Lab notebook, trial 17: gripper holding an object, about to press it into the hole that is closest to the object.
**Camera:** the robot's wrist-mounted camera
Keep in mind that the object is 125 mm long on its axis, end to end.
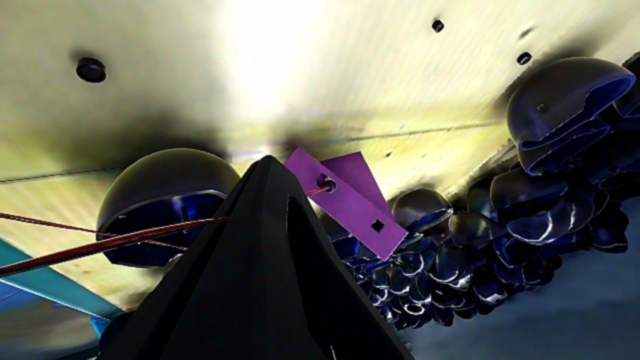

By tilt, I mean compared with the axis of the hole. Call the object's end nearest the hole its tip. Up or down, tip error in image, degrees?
Up 14°
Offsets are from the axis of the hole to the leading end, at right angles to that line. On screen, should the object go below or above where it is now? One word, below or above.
above
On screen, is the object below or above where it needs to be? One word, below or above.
below
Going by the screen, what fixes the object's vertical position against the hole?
Bring it higher
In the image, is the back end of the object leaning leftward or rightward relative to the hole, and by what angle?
Leftward, 5°
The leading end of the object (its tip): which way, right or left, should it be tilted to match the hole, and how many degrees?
Left, 5°
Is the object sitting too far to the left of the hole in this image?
No
